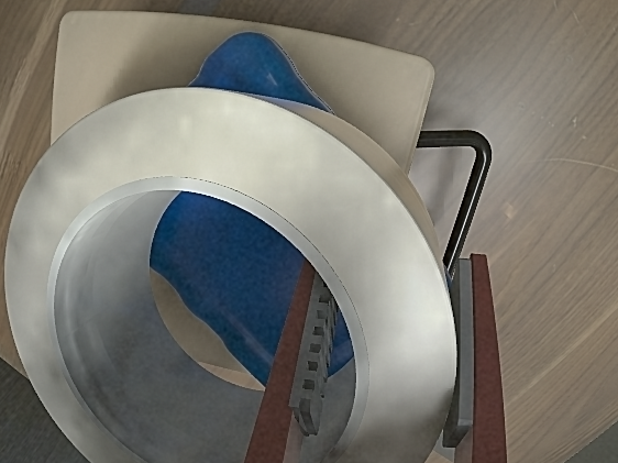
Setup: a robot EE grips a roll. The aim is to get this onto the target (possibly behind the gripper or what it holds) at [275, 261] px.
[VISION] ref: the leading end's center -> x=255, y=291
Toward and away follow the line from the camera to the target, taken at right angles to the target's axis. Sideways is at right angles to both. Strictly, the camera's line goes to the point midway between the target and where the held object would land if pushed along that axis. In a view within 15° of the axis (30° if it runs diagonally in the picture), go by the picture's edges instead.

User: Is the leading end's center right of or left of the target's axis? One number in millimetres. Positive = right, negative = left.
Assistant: -2
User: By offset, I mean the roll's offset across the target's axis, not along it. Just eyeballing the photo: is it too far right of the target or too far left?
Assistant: It's too far left.
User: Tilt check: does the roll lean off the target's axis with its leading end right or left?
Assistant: Right
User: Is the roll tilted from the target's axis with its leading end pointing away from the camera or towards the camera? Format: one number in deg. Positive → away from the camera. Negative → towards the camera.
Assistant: 3
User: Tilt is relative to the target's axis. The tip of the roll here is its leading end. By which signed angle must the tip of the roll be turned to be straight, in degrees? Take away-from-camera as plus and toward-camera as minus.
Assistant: -3°
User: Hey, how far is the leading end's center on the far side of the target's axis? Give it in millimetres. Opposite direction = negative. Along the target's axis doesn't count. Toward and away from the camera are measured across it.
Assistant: 5
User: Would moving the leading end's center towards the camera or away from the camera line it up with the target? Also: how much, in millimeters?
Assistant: Towards, 5 mm
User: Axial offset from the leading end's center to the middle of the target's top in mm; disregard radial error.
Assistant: 14 mm
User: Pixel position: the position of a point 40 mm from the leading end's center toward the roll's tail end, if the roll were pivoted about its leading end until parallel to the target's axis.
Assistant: x=220, y=367
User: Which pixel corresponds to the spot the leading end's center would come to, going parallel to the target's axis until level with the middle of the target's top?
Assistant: x=264, y=272
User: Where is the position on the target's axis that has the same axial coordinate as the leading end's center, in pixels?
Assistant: x=267, y=280
